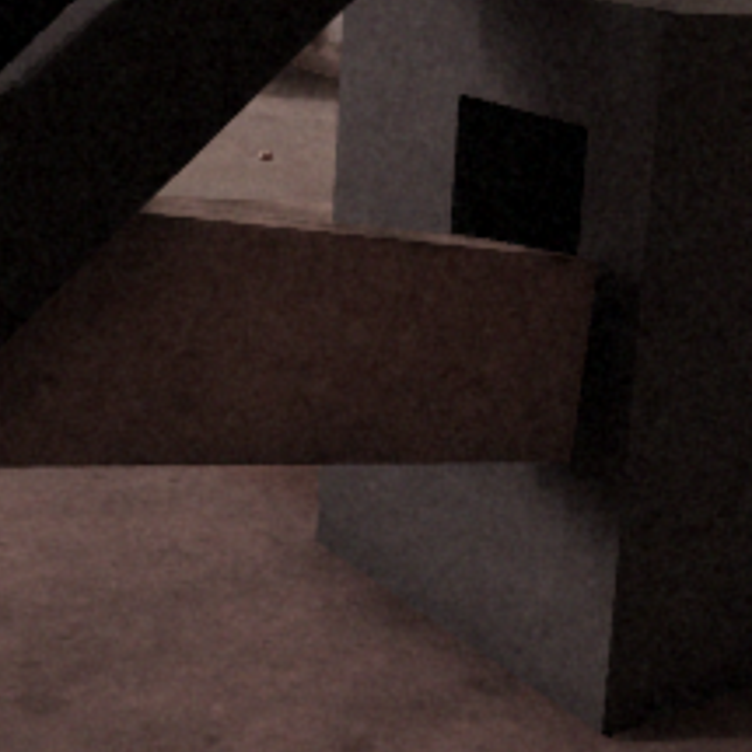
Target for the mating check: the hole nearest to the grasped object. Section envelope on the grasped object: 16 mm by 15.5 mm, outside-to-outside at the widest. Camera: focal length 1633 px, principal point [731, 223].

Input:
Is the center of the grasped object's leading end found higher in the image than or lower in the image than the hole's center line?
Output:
Lower

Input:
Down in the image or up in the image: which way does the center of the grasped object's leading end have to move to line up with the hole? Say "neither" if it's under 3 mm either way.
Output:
Up

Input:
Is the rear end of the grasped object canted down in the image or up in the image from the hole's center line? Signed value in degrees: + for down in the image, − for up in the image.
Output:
-9

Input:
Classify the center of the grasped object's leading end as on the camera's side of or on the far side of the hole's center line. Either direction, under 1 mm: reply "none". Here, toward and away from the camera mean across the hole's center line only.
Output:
Camera's side

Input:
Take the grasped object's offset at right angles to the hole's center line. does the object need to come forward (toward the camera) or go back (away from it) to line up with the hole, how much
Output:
back, 3 mm

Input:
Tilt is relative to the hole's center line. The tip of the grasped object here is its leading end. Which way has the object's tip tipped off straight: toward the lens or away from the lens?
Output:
Away from the lens, by 2°.

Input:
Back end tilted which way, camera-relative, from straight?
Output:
Toward the camera.

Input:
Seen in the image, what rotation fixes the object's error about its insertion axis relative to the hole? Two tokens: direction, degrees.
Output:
clockwise 6

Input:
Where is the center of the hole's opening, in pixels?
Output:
[513, 212]

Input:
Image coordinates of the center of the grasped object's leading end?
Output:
[526, 345]

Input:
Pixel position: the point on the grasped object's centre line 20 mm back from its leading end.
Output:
[300, 333]

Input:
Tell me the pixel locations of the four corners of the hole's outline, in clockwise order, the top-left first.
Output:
[458, 93], [588, 127], [571, 339], [446, 287]

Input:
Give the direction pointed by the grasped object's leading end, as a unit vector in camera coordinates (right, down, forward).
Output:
[0.71, 0.10, 0.70]

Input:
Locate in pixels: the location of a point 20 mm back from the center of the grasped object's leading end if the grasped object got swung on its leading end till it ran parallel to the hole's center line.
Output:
[297, 379]

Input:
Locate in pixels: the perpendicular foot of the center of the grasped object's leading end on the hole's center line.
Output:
[490, 213]

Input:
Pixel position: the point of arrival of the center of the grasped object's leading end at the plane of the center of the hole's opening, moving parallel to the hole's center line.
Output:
[548, 342]
